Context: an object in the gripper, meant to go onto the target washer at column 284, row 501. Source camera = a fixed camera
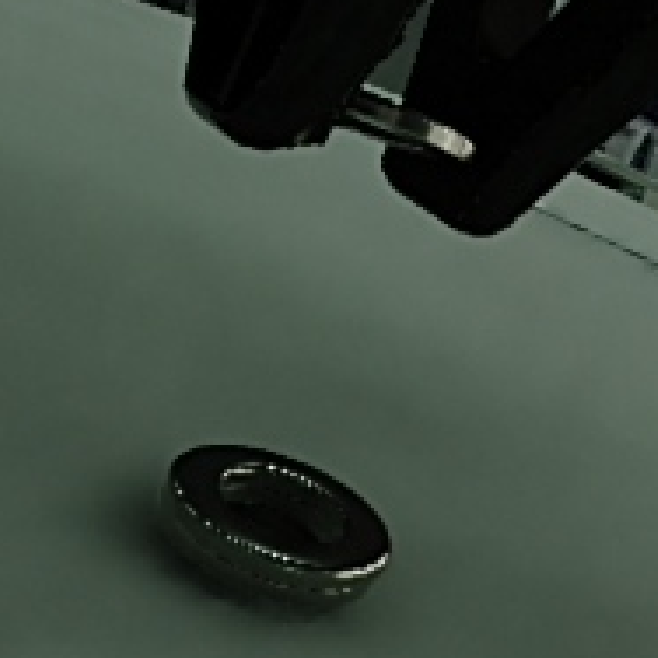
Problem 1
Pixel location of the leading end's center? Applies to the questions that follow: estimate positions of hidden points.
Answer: (358, 125)
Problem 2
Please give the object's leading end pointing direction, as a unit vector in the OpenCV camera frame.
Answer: [-0.36, 0.90, 0.24]
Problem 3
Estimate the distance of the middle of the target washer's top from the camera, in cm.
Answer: 8.5 cm
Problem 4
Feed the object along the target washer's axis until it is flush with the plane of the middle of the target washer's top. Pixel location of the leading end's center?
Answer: (237, 435)
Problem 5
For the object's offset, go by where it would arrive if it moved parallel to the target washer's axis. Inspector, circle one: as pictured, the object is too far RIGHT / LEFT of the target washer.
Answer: Left
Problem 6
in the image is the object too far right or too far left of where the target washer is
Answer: too far left
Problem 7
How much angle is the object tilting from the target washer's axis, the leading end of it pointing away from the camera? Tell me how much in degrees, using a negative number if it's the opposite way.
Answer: -9
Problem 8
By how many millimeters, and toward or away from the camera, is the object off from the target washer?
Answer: 9.4 mm away from the camera.
